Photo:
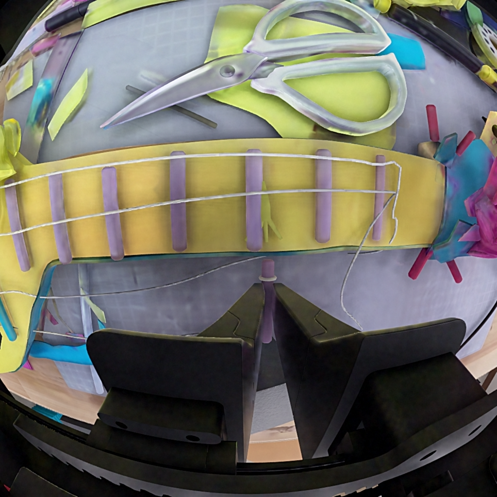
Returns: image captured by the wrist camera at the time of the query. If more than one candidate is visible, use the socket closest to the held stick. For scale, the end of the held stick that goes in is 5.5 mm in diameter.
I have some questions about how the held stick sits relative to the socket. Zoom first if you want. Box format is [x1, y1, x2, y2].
[190, 270, 310, 390]
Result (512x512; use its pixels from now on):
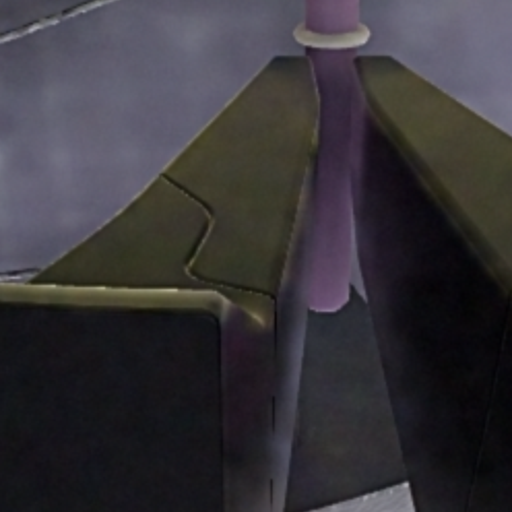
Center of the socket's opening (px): [279, 427]
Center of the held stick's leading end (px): [324, 303]
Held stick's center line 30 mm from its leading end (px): [331, 51]
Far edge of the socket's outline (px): [281, 404]
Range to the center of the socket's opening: 12.9 cm
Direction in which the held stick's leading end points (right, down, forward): [0.00, 0.99, 0.13]
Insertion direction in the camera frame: [-0.01, 0.97, 0.26]
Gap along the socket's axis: 17.8 mm
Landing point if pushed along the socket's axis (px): [317, 415]

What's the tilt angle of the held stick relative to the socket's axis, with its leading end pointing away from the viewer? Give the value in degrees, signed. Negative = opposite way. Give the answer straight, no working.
-8

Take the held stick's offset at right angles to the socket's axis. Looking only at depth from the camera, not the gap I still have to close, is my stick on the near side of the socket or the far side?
It's on the far side.
